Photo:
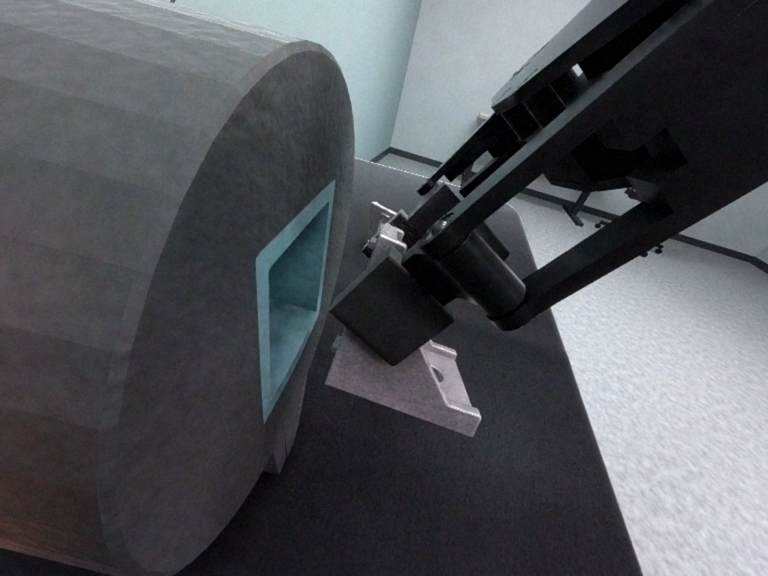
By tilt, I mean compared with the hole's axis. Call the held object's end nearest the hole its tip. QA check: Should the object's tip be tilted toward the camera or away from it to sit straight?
The tip should be tilted 3° away from the camera.
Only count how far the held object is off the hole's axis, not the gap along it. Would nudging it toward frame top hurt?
Yes
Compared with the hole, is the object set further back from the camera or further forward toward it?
Further back
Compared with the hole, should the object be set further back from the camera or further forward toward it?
Further forward
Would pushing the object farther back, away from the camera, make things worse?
Yes
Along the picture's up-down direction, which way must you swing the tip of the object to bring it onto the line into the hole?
Downward
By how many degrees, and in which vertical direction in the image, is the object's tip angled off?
5° up
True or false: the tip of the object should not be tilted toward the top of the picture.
True
